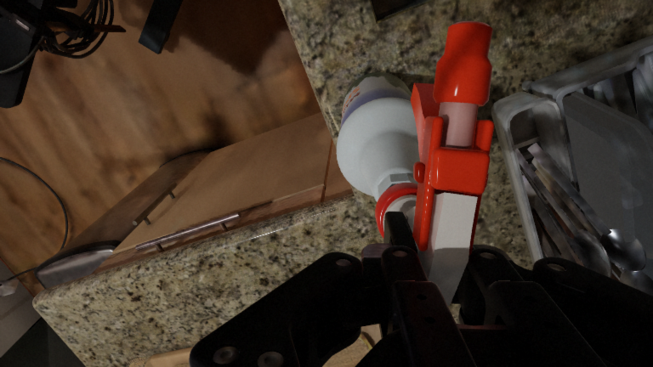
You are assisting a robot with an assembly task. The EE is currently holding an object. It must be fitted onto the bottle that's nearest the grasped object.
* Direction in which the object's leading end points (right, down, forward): [0.06, -0.18, 0.98]
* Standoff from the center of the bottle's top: 29.6 mm
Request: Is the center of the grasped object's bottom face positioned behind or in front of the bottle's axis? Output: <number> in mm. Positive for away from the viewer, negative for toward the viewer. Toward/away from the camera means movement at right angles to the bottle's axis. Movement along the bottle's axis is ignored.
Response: -7.7
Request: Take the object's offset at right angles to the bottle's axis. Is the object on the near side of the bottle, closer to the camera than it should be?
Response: Yes
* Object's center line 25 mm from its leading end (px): (414, 226)
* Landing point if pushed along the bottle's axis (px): (400, 188)
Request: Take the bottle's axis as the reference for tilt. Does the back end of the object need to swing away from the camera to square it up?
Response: Yes
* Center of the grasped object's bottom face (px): (406, 212)
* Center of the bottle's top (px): (400, 200)
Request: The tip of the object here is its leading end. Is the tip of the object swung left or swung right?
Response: It's swung left.
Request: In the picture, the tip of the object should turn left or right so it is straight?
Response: right
